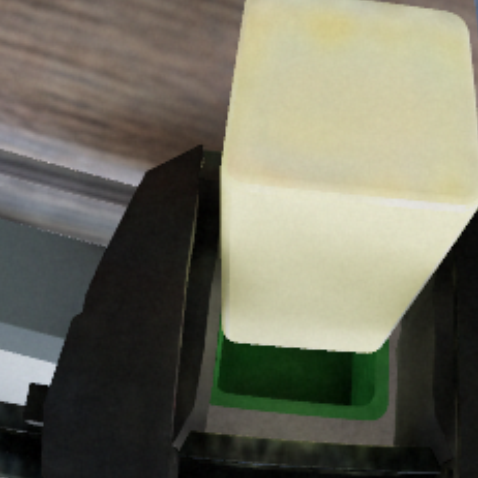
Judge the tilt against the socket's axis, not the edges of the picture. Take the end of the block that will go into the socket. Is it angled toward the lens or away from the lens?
Away from the lens
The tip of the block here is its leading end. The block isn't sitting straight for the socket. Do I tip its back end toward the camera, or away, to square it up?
Away
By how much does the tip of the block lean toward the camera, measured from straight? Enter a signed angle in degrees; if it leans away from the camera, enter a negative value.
-4°
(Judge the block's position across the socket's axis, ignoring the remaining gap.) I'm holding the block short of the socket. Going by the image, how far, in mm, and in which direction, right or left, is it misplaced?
1.6 mm, left
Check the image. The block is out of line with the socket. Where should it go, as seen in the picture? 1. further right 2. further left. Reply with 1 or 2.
1
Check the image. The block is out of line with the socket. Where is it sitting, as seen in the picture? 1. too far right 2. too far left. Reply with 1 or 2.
2
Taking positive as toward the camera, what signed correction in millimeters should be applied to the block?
+1.6 mm
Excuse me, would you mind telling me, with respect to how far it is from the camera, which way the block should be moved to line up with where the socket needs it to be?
Nearer the camera
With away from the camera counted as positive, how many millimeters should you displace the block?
-1.6 mm
